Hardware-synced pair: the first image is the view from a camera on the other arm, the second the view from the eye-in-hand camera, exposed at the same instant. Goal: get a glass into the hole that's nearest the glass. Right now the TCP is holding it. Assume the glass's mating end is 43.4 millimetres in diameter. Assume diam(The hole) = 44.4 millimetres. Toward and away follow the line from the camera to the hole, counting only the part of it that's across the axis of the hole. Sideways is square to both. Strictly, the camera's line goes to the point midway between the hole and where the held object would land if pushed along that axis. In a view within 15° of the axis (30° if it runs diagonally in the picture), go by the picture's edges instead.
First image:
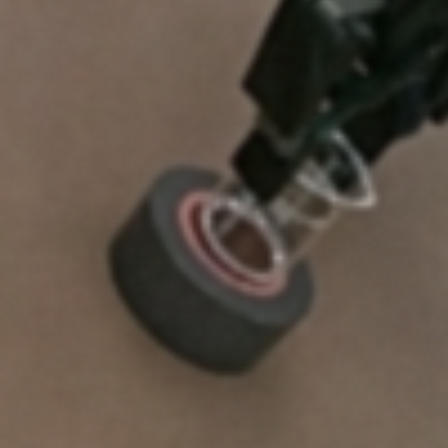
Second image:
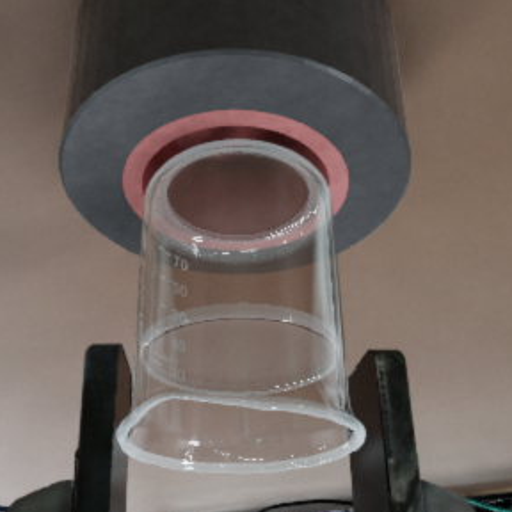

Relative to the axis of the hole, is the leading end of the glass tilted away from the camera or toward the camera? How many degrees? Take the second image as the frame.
Away, 1°

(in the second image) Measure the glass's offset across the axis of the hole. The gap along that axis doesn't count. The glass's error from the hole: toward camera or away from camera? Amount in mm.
Toward camera, 2.0 mm.

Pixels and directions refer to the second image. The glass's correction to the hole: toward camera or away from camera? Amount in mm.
Away from camera, 2.0 mm.
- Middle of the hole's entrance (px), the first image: (234, 242)
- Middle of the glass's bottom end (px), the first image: (239, 242)
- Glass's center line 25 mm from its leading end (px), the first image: (271, 206)
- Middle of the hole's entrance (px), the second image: (236, 191)
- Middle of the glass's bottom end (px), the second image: (238, 194)
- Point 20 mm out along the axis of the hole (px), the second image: (236, 265)
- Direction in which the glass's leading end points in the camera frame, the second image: [-0.02, -0.92, 0.40]
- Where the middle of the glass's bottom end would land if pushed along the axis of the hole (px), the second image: (238, 186)
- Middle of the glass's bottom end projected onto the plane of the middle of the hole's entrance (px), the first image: (237, 246)

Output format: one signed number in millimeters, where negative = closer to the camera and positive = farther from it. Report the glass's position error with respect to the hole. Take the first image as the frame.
-1.2

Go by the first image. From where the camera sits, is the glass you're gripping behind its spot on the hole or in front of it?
In front
